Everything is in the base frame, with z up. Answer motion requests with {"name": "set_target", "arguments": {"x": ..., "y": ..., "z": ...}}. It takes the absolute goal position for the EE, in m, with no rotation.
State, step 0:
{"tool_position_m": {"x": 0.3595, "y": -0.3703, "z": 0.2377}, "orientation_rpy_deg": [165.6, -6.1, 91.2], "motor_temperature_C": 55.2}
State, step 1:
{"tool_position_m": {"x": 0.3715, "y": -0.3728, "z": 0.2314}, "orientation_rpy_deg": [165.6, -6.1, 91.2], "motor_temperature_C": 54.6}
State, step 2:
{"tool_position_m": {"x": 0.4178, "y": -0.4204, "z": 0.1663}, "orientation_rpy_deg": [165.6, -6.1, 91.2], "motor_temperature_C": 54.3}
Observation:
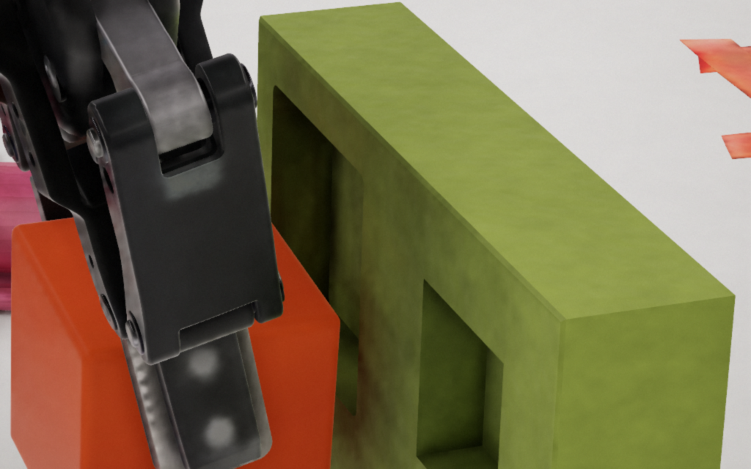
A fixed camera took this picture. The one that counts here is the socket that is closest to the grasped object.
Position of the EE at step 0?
{"x": 0.3595, "y": -0.3703, "z": 0.2377}
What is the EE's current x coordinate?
0.4178 m
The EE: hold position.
{"name": "set_target", "arguments": {"x": 0.4178, "y": -0.4204, "z": 0.1663}}
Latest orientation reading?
[165.6, -6.1, 91.2]
